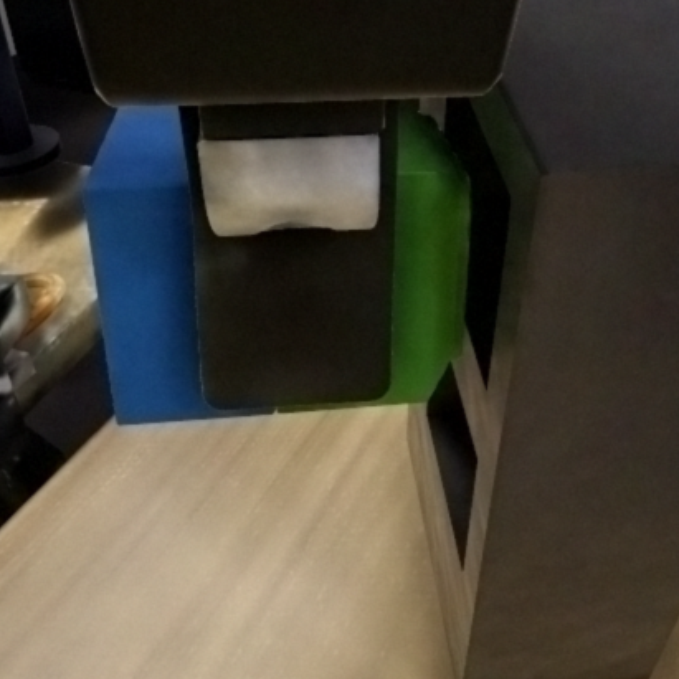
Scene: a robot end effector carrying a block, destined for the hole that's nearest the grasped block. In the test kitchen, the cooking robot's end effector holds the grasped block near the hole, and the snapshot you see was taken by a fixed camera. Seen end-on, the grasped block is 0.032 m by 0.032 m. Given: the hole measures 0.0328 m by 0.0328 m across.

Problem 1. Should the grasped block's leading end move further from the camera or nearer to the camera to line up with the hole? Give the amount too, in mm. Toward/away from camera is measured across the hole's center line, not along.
Nearer, 1 mm
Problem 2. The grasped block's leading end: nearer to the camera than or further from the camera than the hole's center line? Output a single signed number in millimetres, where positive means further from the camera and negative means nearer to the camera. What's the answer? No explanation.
1
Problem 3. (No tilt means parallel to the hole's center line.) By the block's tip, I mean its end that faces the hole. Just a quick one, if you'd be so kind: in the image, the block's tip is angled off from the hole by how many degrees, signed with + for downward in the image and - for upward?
+2°
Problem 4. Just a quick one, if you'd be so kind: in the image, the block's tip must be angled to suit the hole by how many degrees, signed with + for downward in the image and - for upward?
-2°
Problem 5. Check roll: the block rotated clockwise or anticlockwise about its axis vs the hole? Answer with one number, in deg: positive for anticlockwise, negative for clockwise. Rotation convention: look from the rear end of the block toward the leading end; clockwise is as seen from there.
14
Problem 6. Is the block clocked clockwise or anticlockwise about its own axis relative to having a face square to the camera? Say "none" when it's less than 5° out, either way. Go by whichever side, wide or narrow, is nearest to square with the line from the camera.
Clockwise
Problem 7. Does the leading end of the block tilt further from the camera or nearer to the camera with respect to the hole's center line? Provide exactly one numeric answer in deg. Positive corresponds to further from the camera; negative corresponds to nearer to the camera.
1
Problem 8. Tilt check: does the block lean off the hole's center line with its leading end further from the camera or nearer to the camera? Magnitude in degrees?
Further, 1°
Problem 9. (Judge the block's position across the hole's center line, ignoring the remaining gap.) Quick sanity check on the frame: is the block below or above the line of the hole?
Below
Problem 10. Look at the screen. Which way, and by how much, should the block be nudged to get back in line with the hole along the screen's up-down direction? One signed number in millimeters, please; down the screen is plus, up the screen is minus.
-1 mm
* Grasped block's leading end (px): (445, 231)
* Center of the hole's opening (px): (467, 218)
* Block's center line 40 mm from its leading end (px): (146, 247)
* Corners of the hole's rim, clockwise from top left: (449, 53), (512, 199), (486, 392), (437, 231)
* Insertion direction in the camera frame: [0.99, -0.08, 0.08]
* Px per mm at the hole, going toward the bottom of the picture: 7.4
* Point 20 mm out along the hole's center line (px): (320, 232)
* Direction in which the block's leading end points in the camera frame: [0.99, -0.05, 0.10]
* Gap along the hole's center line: 3 mm
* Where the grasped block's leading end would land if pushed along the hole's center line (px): (466, 230)
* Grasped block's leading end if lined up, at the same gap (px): (445, 220)
